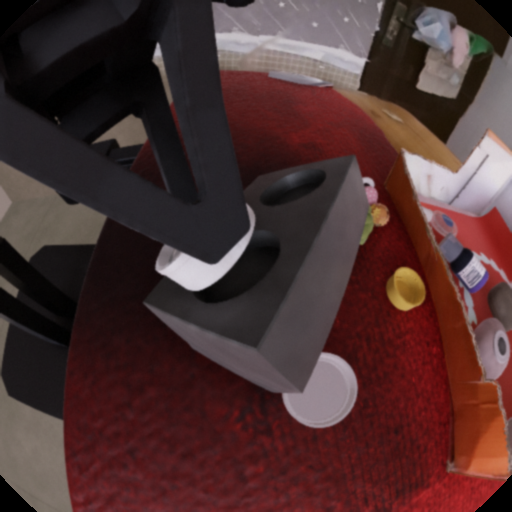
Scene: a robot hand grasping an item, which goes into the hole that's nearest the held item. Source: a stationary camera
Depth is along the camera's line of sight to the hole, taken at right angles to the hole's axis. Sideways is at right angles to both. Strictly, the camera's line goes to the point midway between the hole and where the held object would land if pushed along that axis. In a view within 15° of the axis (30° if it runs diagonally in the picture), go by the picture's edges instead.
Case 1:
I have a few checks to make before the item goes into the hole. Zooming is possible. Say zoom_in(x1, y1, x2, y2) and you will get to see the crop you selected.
zoom_in(130, 200, 300, 370)
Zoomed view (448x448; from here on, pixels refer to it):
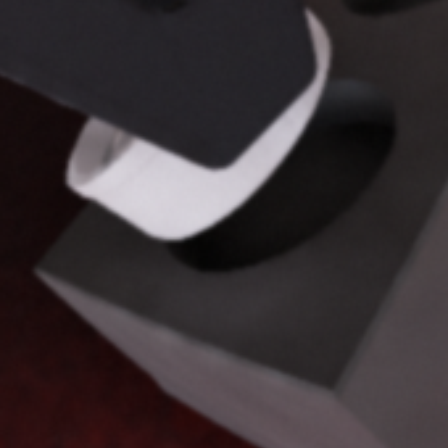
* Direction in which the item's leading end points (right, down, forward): [0.66, 0.57, 0.49]

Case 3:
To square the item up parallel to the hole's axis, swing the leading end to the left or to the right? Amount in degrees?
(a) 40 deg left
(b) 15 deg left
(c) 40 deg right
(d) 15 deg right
b
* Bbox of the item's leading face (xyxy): [154, 30, 336, 245]
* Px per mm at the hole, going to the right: 7.7
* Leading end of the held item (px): (237,130)
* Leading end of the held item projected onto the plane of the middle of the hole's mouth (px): (262,165)

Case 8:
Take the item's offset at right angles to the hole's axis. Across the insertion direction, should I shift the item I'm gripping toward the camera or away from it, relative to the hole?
I should shift it toward the camera.
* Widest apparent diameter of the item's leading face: 264 px
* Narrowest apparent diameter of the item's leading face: 100 px
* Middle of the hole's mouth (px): (272,164)
